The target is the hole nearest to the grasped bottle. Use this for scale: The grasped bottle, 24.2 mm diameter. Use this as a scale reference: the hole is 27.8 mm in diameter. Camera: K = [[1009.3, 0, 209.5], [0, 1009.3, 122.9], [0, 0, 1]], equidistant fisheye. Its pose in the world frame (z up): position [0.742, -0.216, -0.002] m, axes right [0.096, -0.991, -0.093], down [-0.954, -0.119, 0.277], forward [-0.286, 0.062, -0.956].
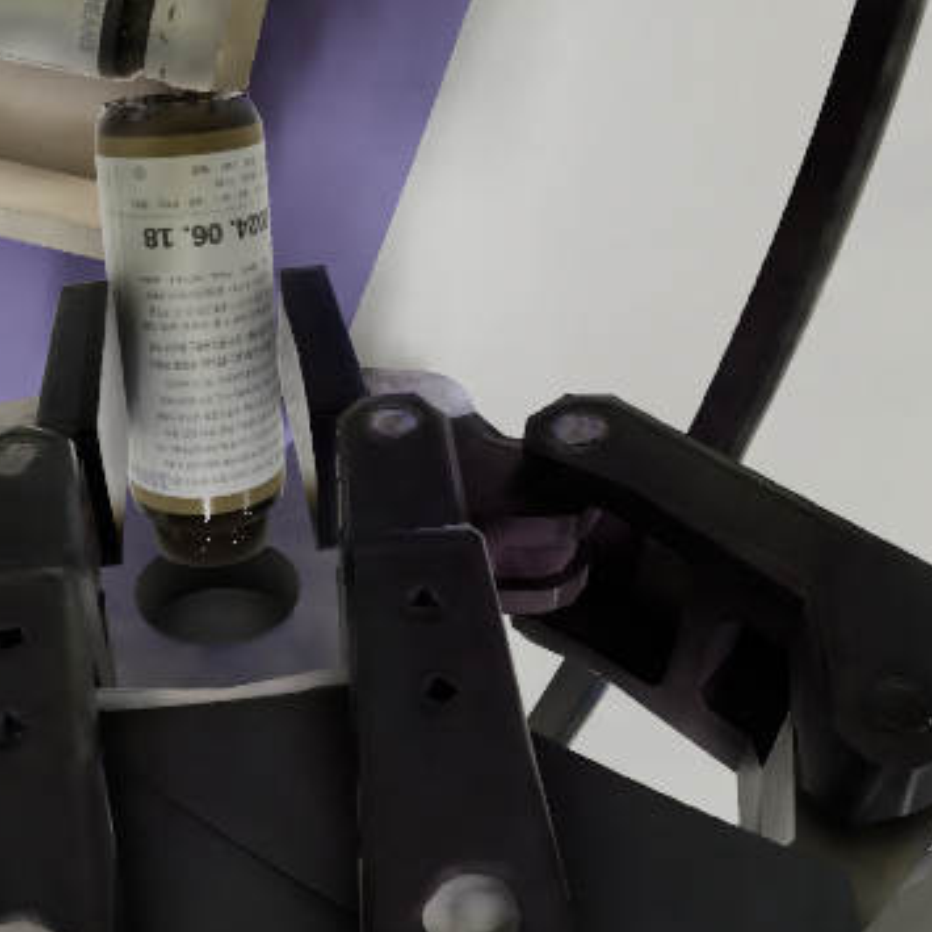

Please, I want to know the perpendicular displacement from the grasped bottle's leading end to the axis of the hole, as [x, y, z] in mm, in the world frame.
[0.0, 0.2, -1.8]
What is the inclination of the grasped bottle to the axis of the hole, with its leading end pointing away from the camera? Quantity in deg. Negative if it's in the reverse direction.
-10
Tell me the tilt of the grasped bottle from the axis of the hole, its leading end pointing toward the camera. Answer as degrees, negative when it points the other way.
10
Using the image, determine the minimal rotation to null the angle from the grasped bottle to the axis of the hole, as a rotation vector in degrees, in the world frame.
[2, -9, -1]
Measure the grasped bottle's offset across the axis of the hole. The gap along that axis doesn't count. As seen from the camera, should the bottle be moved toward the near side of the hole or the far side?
far
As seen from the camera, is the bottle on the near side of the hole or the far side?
near
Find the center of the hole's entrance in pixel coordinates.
(217, 588)
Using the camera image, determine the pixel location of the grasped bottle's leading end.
(212, 537)
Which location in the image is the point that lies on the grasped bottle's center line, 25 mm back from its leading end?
(200, 395)
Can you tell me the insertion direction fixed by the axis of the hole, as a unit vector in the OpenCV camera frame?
[0.07, 0.96, 0.27]
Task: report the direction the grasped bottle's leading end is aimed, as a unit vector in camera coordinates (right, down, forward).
[0.08, 0.99, 0.11]
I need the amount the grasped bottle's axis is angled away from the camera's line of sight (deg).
60
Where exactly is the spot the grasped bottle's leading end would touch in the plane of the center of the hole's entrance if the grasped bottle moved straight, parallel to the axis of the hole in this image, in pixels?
(217, 595)
